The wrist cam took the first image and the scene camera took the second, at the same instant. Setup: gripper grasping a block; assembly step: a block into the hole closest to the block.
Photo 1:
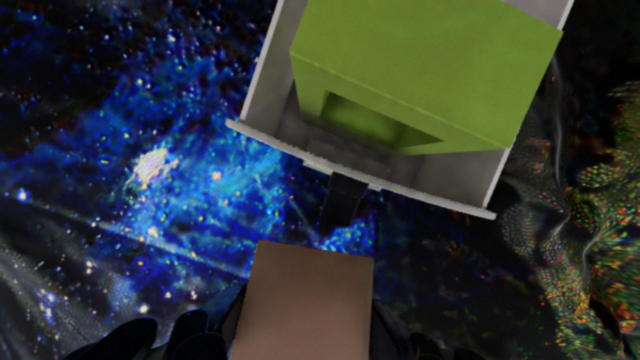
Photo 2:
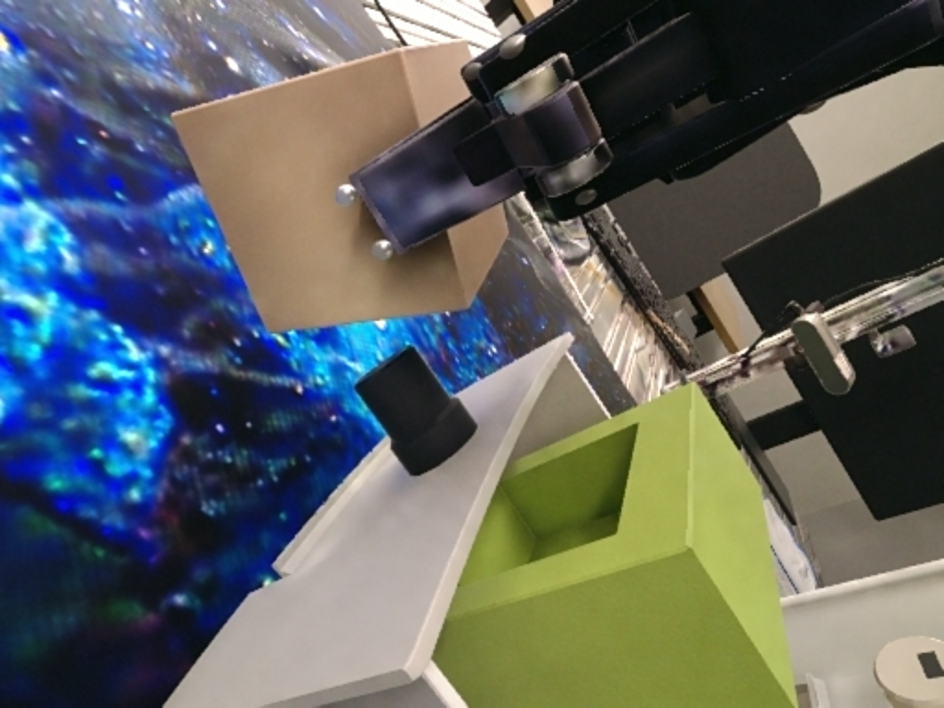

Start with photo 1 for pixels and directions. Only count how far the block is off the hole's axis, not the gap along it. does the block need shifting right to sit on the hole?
yes

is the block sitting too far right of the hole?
no

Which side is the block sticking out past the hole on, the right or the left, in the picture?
left

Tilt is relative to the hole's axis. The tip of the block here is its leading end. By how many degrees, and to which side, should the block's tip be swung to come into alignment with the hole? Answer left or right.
14 degrees, right

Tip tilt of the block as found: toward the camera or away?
As found, the tip is tilted 23° away from the camera.
